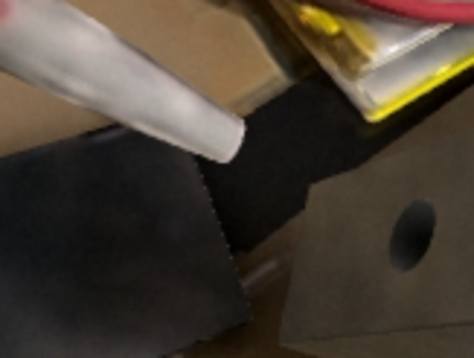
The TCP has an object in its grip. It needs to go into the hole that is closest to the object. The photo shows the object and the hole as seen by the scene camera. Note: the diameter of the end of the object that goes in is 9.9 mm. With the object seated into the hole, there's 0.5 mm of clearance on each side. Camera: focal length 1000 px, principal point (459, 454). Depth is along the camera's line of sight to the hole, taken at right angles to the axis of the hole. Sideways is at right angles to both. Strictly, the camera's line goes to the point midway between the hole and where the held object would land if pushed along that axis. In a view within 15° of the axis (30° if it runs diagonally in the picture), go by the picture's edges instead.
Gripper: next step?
Swing the object's back end 4 degrees toward the bottom of the picture, pivoting on its leading end. Move the object 2.1 mm toward the bottom of the picture and 3.8 mm to the near side. Then slide it straight in.

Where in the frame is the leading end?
(232, 142)

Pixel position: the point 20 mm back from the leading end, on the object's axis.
(81, 61)

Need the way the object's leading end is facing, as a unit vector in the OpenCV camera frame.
[0.74, 0.28, 0.61]

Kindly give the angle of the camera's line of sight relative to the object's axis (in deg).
71 degrees

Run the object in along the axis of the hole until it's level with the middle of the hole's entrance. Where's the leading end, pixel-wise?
(404, 216)

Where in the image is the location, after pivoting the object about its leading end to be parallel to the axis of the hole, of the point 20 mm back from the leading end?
(77, 74)
